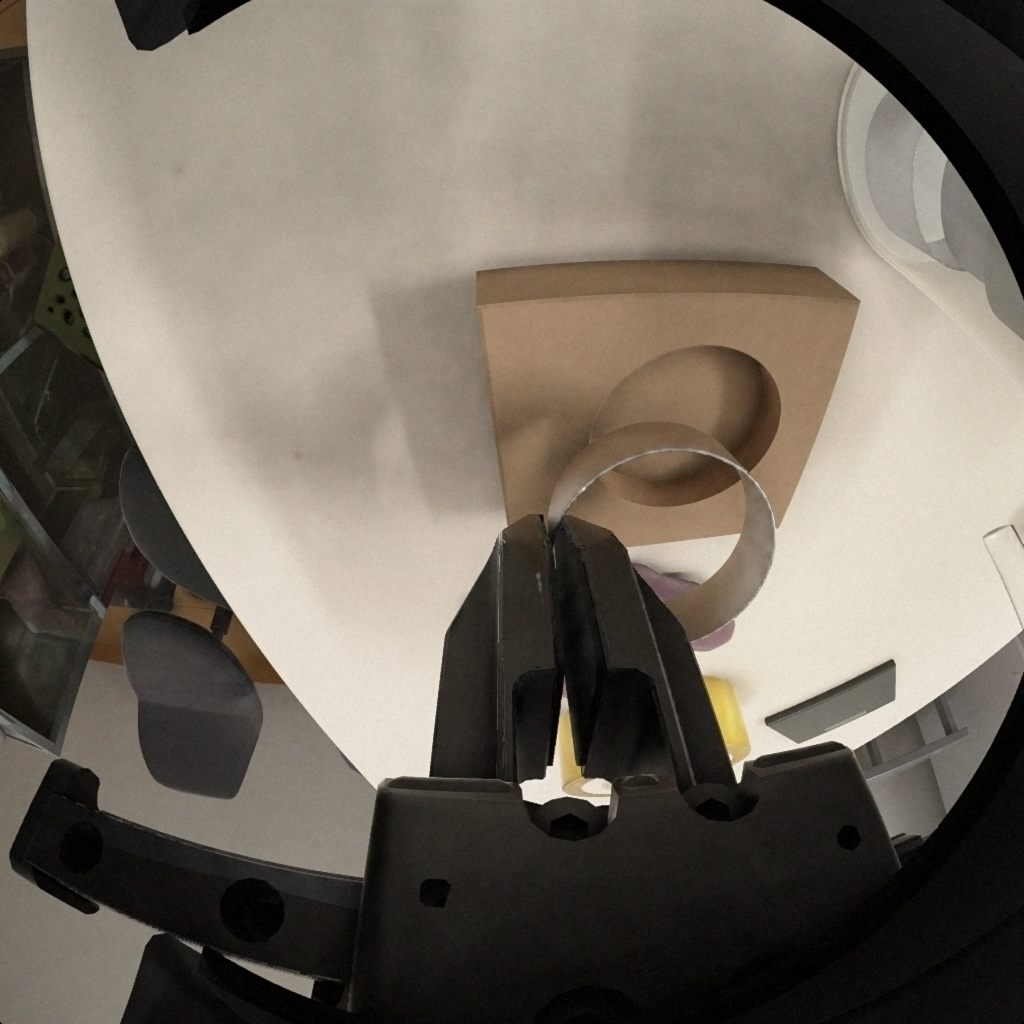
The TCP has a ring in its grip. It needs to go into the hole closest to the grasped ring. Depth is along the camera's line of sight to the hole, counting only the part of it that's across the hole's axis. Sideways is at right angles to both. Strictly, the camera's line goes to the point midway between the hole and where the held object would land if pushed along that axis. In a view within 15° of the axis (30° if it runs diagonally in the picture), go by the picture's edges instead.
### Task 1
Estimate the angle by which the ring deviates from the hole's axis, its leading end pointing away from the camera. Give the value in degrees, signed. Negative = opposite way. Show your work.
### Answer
If it were straight, the ring would be seen about 52° from end-on
It's seen about 30° from end-on
Its tail end leans 52 - 30 = 22° toward the camera, so its leading end points away from the camera
=> +22
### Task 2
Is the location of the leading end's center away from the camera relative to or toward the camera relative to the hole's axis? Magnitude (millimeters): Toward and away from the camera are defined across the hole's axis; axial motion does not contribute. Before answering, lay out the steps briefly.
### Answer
Leading end at [651, 521], hole at [689, 435]
Gap along the axis ≈ 17.3 mm
Pushed straight in, it lands at [634, 470]
Its miss has a component of 10.6 px away from the camera
Scale that way ≈ 2.88 px/mm
Offset = 10.6 / 2.88 = 3.7 mm
=> Away, 3.7 mm
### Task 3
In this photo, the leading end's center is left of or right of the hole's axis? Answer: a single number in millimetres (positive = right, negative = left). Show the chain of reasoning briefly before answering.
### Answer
Leading end at [651, 521], hole at [689, 435]
Gap along the axis ≈ 17.3 mm
Pushed straight in, it lands at [634, 470]
Its miss has a component of 64.1 px left
Scale that way ≈ 3.99 px/mm
Offset = 64.1 / 3.99 = 16.1 mm
=> -16.1
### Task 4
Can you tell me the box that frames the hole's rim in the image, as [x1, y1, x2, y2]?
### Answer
[588, 345, 780, 506]
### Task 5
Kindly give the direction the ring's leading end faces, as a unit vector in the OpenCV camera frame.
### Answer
[0.06, -0.44, 0.89]
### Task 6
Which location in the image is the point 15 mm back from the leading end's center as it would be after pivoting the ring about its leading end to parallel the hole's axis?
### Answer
[667, 574]
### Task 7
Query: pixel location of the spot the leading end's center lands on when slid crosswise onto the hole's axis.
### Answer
[713, 485]
